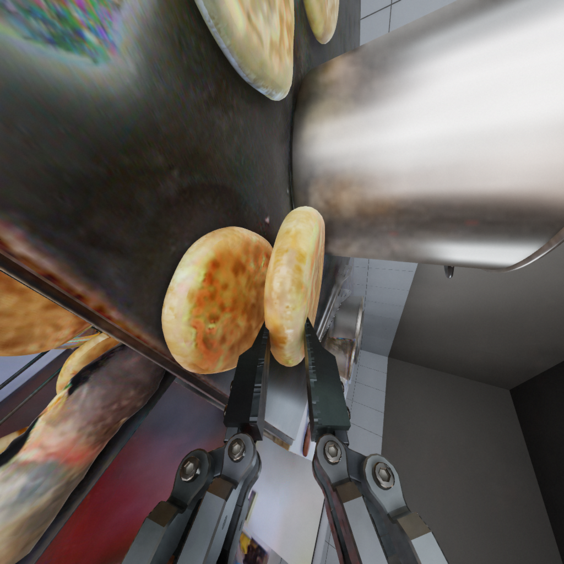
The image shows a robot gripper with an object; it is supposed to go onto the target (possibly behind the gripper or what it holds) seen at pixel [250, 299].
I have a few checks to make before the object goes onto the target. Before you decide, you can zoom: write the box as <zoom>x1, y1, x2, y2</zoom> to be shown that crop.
<zoom>140, 130, 400, 390</zoom>
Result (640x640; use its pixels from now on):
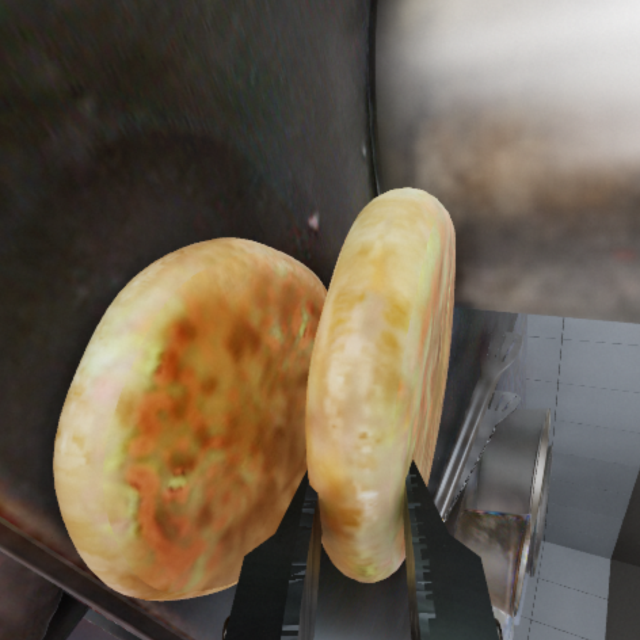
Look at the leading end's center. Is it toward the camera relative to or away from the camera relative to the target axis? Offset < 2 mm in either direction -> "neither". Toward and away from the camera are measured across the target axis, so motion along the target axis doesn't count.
Away
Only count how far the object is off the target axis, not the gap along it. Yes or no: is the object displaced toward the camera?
No
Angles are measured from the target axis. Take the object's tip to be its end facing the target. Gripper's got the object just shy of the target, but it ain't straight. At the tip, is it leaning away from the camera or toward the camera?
Toward
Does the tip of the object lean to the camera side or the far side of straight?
It leans to the camera side, by 11°.
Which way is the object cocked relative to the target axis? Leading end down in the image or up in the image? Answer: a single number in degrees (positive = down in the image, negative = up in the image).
2
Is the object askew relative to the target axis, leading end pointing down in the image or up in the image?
Down
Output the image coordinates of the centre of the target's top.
[273, 417]
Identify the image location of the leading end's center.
[362, 376]
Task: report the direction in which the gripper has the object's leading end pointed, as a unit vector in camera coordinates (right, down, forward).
[-0.96, -0.12, 0.27]
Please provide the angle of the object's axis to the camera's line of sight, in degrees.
76
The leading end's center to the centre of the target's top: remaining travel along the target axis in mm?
24.5 mm
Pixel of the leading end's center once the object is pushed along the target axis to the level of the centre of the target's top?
[301, 367]
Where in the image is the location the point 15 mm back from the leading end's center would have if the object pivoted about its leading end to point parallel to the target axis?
[404, 382]
